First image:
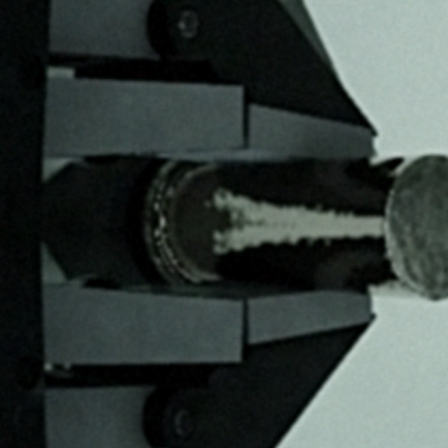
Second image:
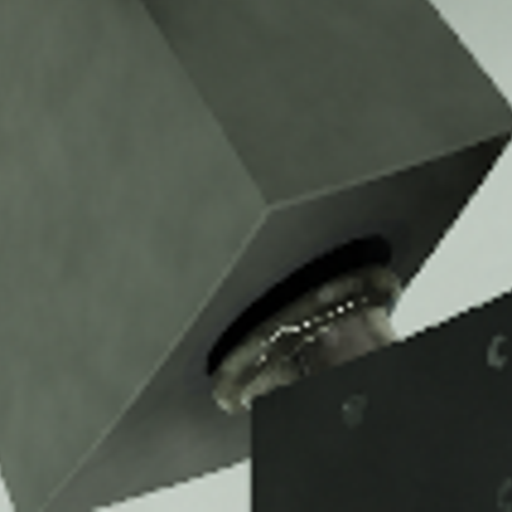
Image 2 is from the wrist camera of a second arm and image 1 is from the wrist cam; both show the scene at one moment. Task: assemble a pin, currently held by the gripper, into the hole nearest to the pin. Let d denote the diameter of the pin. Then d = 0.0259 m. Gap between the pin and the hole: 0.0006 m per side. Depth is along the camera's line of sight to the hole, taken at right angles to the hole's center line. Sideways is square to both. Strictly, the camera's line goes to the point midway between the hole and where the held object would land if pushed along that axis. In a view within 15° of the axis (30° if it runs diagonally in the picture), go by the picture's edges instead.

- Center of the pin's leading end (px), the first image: (198, 221)
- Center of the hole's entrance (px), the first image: (190, 222)
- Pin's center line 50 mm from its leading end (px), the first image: (370, 226)
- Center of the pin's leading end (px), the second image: (300, 326)
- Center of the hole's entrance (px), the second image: (300, 311)
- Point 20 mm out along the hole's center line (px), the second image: (368, 435)
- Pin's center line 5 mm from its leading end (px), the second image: (315, 358)
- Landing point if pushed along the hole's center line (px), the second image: (294, 317)
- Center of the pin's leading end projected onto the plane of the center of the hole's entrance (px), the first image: (195, 220)
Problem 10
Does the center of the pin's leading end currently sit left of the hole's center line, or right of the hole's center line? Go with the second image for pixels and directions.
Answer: Left
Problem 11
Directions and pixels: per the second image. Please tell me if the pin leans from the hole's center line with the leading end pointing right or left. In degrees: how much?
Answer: Right, 2 degrees
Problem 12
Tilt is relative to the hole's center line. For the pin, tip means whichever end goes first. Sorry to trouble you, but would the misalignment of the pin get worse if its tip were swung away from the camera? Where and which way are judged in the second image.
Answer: No
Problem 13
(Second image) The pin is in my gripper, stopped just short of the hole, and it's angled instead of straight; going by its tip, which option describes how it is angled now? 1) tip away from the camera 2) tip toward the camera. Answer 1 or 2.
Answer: 2
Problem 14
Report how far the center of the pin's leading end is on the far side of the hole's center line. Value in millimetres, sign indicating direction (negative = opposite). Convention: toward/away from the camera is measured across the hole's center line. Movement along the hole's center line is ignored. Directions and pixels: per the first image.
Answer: 1.0
